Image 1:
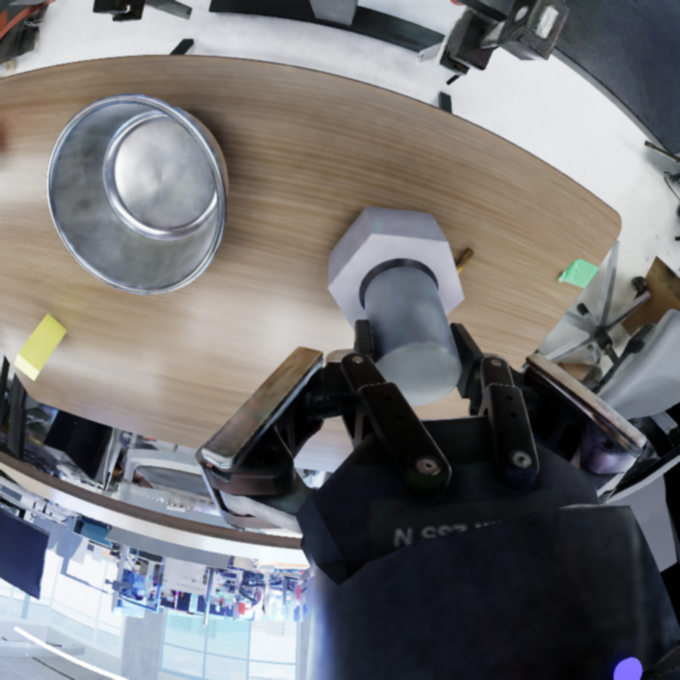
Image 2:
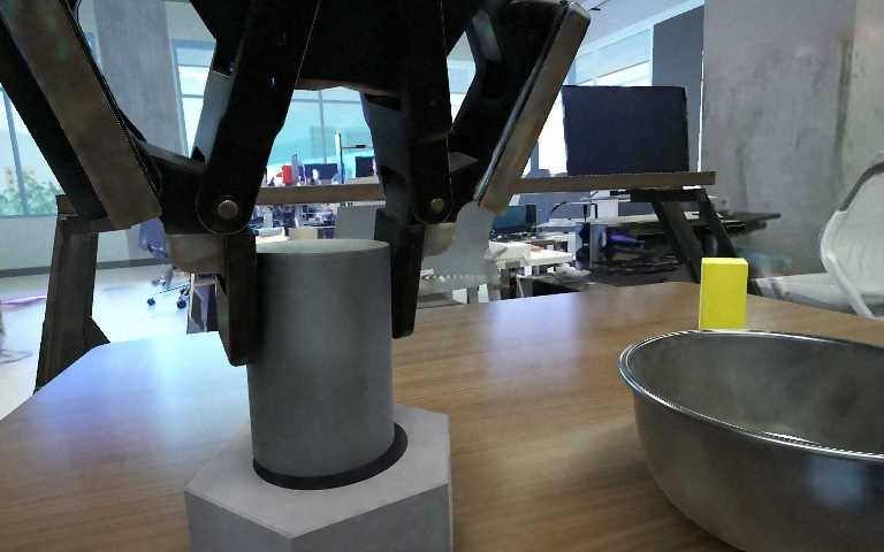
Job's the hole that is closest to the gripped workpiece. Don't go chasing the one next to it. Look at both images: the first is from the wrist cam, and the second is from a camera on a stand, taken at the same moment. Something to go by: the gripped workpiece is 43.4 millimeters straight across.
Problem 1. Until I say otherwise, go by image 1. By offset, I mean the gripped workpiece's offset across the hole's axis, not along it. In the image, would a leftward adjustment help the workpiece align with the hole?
Yes
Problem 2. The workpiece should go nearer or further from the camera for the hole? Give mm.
Nearer, 2.6 mm.
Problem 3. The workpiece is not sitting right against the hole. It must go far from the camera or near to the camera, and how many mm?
Near to the camera, by 2.6 mm.
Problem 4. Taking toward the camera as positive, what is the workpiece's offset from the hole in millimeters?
-2.6 mm
